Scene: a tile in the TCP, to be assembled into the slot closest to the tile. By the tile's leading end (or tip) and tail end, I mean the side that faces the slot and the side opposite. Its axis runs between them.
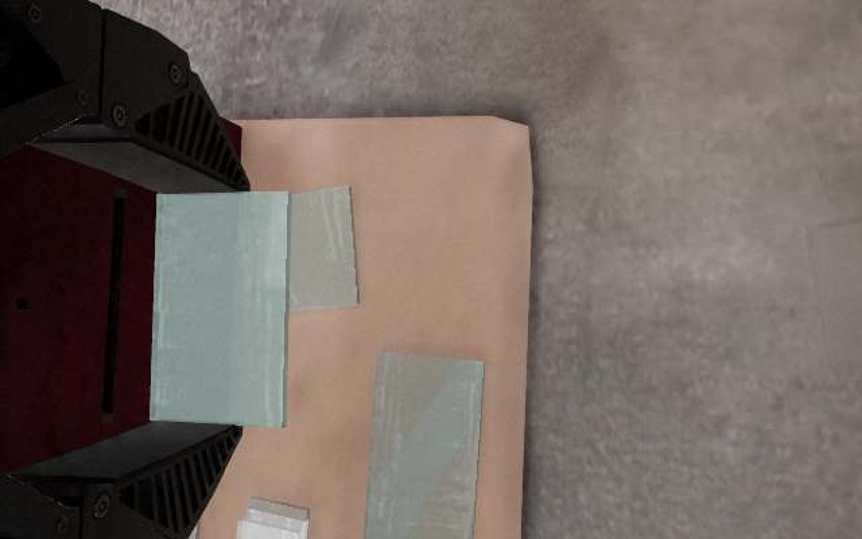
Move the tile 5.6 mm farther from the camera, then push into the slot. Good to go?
Not yet. Tilt the tile's tail end 6° closer to the camera, pivoting on its leading end. Then make that move, and push it straight in.
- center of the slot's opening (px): (114, 304)
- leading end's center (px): (156, 306)
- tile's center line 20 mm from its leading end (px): (213, 307)
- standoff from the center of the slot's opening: 22.2 mm
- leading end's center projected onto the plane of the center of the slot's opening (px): (100, 303)
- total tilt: 6°
